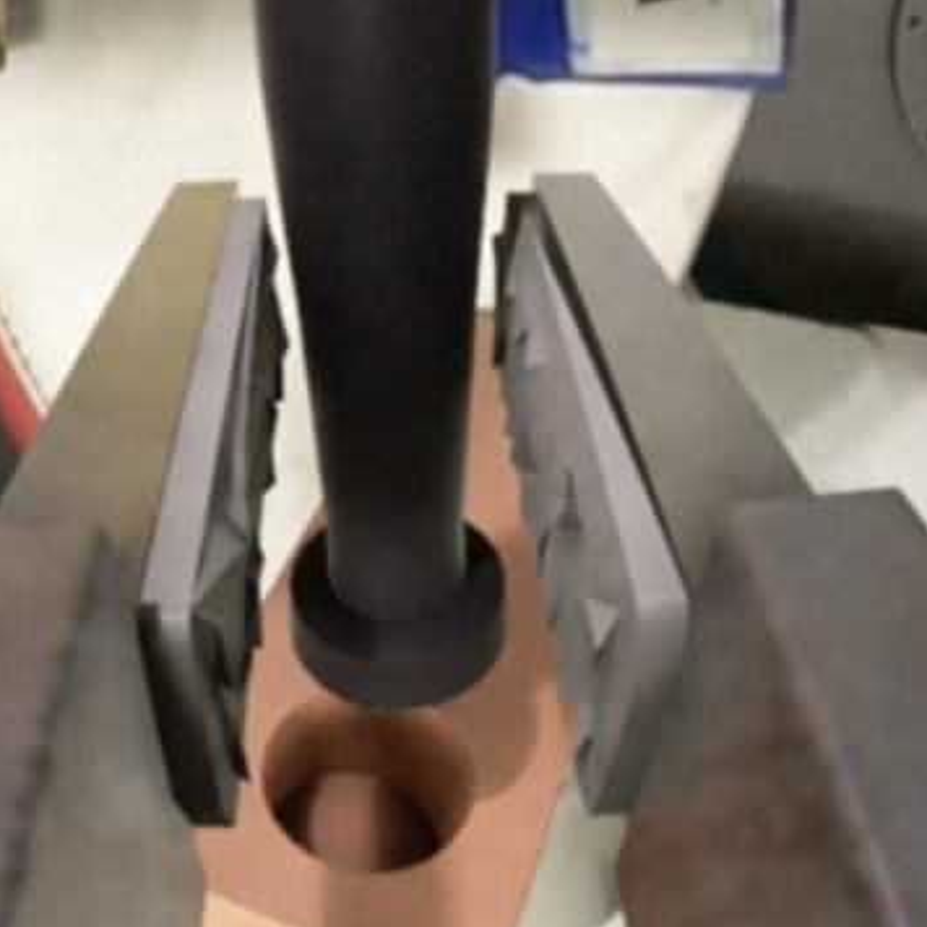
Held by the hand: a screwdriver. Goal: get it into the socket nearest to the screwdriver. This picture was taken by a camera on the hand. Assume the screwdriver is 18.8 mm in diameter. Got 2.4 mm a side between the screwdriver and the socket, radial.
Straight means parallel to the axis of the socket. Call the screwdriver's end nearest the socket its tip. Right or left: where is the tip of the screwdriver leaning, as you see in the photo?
right
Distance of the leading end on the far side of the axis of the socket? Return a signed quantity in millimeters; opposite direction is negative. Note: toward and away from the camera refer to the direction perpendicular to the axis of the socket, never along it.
0
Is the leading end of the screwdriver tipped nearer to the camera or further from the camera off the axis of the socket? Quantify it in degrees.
Nearer, 2 degrees
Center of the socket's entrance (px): (369, 775)
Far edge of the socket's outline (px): (389, 688)
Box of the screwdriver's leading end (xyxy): [298, 564, 499, 720]
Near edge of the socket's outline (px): (346, 870)
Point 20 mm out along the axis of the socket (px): (390, 685)
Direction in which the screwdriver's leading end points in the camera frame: [0.04, 0.85, 0.53]
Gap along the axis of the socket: 28 mm
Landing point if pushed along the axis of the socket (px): (368, 773)
